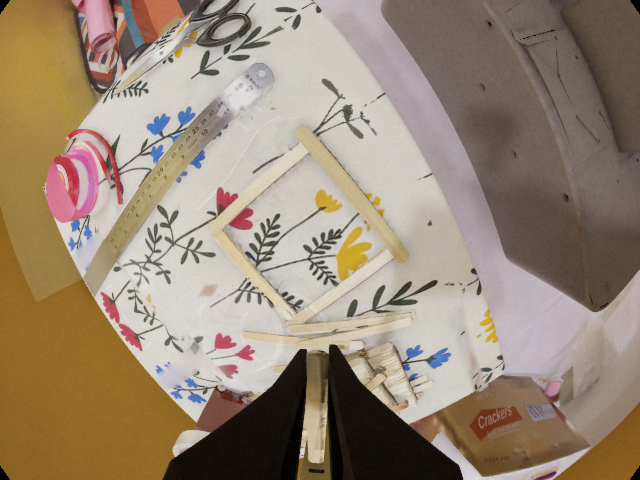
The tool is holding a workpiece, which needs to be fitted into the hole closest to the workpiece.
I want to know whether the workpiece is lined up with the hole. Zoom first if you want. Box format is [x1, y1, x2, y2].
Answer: [280, 380, 380, 480]
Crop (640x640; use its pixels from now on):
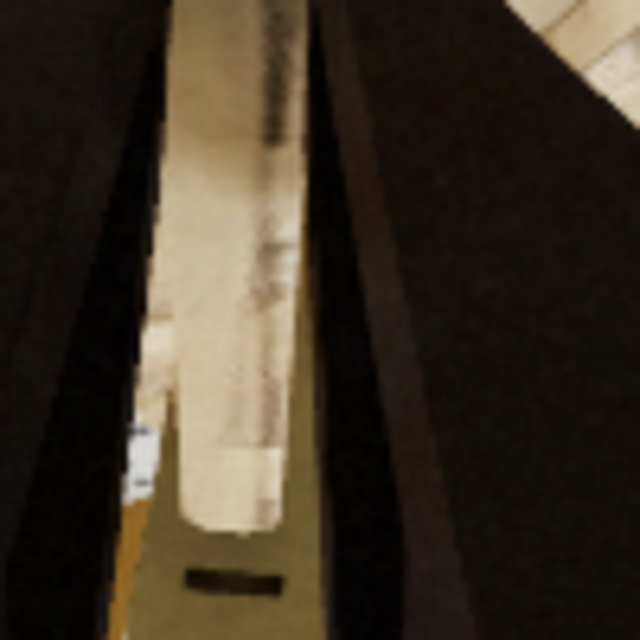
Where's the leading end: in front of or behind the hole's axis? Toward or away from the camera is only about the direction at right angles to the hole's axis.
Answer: in front
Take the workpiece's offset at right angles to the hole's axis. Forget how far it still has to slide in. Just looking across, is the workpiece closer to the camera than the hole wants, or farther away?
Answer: closer
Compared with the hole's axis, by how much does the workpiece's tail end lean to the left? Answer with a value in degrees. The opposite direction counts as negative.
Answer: -1
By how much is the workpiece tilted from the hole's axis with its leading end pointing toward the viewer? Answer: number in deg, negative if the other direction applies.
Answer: -9
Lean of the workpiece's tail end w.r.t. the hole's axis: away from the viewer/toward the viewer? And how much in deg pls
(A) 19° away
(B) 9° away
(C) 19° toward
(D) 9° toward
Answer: D
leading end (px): [231, 525]
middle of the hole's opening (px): [233, 583]
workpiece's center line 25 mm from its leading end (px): [232, 444]
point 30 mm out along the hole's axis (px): [229, 466]
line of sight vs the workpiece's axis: 21°
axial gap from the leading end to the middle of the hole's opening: 20.8 mm
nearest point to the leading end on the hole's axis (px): [230, 505]
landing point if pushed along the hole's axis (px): [233, 602]
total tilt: 9°
